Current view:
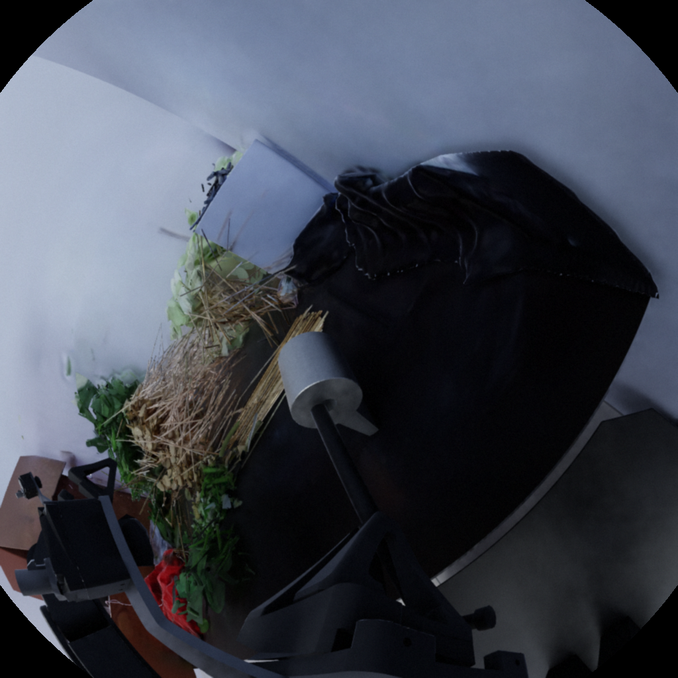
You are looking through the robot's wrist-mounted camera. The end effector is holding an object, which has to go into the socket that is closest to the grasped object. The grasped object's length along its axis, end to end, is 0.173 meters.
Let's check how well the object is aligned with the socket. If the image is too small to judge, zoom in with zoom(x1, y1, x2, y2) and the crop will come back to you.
zoom(270, 380, 370, 480)
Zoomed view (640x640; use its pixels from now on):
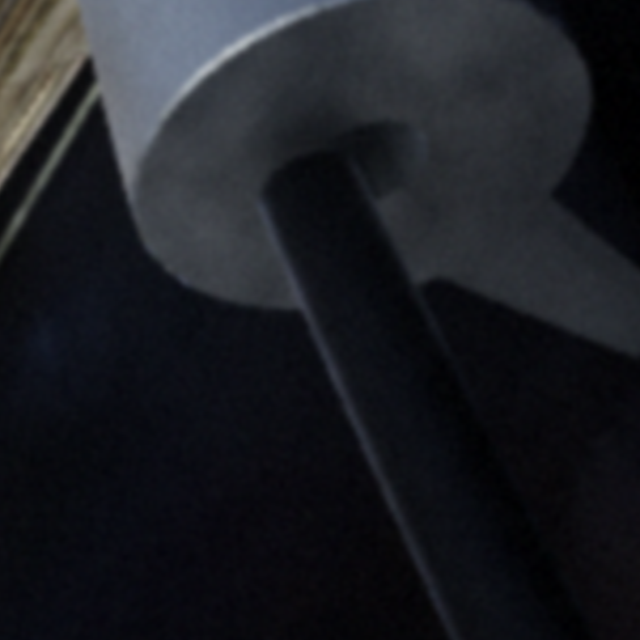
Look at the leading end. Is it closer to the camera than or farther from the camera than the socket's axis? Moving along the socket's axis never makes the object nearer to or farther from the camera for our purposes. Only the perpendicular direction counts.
Closer
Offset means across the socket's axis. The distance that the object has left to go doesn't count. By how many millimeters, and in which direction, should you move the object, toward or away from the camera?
6.2 mm away from the camera
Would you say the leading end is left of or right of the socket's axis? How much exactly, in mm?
7.6 mm left
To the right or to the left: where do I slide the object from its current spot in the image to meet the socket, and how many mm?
To the right, 7.6 mm
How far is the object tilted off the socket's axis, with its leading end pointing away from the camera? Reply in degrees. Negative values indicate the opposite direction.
3
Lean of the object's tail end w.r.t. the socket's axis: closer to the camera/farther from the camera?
Closer
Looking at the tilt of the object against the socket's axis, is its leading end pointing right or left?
Left
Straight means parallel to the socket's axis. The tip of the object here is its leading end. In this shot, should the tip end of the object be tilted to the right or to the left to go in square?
It should be tilted to the right.
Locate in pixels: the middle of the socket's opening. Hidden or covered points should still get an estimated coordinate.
(369, 163)
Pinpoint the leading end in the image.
(309, 191)
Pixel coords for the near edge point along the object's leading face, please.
(295, 157)
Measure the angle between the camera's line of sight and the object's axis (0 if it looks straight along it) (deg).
50
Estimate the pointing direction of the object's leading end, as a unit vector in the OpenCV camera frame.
[-0.36, -0.52, 0.77]
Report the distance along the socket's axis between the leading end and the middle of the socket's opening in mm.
5.7 mm
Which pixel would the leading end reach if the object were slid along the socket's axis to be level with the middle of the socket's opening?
(296, 154)
